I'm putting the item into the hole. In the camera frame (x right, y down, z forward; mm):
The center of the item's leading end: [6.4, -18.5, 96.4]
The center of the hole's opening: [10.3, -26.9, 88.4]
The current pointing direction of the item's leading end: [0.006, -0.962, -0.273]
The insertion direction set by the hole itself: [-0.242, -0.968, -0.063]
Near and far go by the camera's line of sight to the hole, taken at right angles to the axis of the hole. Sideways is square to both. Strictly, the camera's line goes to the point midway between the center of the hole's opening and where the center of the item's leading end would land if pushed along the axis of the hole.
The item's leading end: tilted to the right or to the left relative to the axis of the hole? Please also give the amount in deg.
right, 16°
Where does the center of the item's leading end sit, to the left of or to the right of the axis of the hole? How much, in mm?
left, 6.9 mm
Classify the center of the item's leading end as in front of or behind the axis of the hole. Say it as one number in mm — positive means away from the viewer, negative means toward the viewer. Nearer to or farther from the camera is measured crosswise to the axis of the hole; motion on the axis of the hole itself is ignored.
6.5
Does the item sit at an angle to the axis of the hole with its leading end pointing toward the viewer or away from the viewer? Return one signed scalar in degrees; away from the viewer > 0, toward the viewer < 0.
-11
